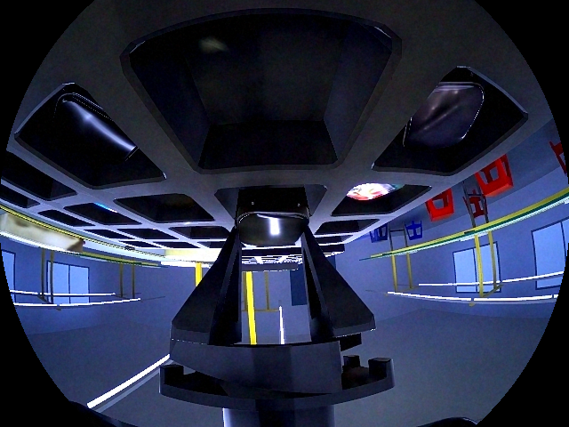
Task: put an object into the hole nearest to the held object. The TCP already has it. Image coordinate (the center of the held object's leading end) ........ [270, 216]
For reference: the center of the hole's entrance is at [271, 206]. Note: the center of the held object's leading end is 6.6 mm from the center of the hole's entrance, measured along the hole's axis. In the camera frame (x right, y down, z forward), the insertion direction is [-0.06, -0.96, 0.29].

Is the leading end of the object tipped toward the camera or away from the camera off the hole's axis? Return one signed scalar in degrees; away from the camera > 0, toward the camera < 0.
11

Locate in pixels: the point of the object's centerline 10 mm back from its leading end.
[271, 230]

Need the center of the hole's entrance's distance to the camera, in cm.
12.8 cm

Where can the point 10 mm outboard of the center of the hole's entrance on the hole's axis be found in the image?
[272, 221]

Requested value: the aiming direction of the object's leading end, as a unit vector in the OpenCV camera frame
[-0.06, -0.88, 0.47]

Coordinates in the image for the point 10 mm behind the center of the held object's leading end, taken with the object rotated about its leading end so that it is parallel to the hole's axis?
[271, 231]

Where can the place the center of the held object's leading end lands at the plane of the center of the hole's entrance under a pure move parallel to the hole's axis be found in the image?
[270, 206]
